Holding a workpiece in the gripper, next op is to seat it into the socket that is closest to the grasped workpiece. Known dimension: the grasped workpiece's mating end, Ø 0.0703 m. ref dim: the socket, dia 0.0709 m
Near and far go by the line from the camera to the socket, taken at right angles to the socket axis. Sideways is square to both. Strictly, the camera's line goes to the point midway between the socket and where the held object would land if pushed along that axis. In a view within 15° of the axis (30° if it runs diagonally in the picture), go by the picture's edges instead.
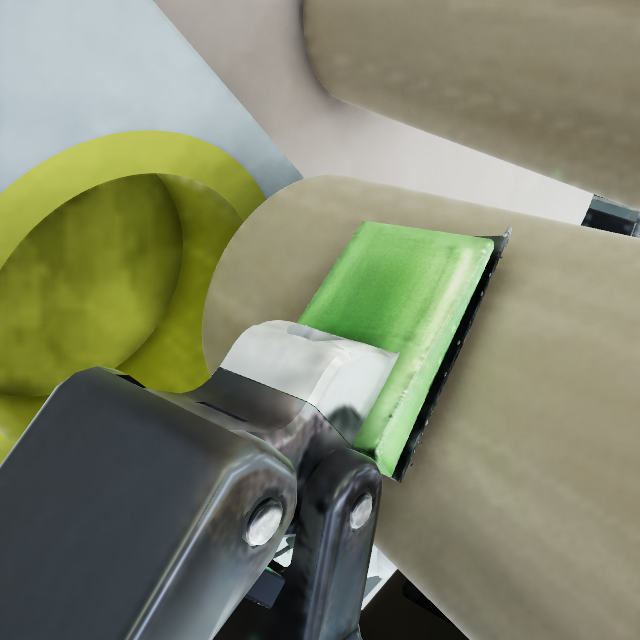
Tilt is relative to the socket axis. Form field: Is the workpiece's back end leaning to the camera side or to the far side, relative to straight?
The back end leans 6° to the camera side.

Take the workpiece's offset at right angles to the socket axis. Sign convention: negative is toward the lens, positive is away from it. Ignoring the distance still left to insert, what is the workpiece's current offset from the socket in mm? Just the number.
30.7

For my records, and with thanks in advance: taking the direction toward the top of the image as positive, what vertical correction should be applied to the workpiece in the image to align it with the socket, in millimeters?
-26.9 mm
